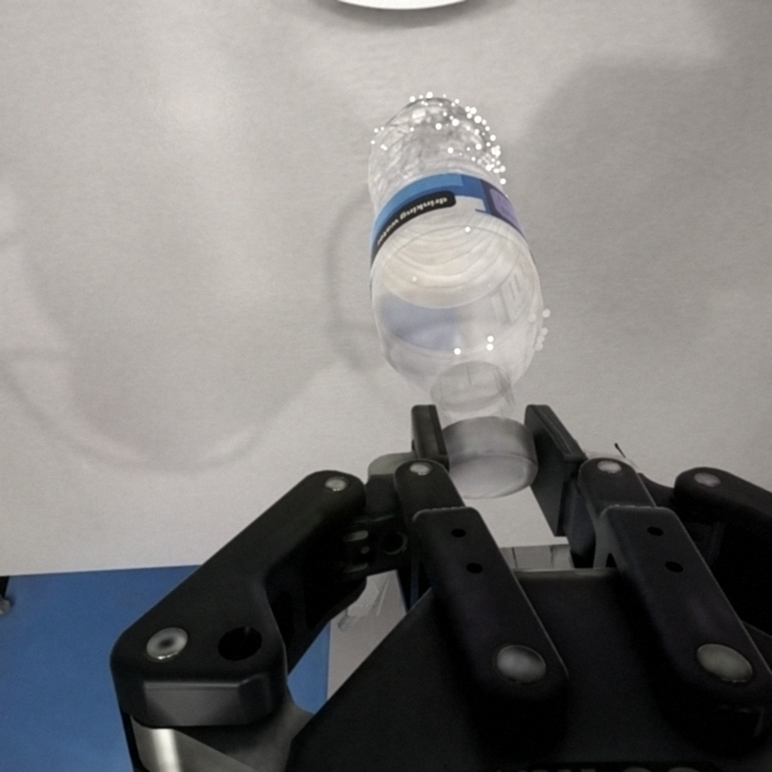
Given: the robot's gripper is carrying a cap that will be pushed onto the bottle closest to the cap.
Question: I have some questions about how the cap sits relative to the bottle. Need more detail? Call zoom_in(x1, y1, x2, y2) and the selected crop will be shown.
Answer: zoom_in(380, 330, 550, 500)
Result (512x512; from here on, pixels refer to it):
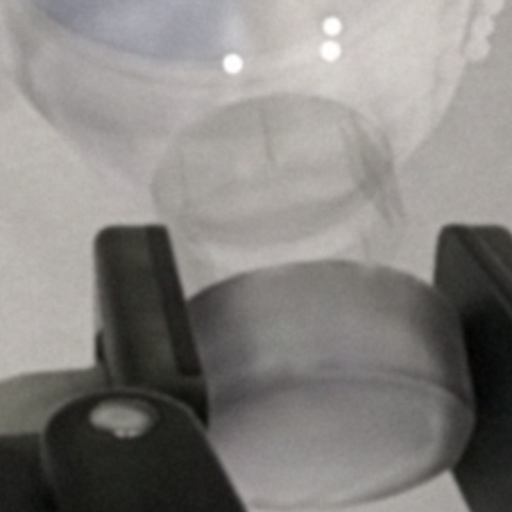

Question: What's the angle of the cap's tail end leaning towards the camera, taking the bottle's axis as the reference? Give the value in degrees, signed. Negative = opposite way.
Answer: -10.7

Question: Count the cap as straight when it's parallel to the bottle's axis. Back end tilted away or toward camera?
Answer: away

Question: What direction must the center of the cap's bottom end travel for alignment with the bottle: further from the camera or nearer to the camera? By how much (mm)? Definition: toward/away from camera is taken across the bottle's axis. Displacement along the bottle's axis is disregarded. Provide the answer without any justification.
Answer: 4 mm nearer

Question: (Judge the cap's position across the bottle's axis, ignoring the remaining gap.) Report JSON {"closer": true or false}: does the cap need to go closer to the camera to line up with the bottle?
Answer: {"closer": true}

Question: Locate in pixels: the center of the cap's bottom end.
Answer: (303, 337)

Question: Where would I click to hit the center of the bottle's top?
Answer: (283, 248)

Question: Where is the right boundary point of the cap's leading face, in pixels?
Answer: (459, 317)

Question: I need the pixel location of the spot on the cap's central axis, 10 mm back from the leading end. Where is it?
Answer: (315, 430)

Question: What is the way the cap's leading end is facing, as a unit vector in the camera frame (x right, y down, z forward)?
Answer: [-0.02, -0.81, 0.58]

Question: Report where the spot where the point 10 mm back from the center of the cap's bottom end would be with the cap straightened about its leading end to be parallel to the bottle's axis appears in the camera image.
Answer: (318, 419)

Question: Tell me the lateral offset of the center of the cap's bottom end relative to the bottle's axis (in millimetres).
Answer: 4
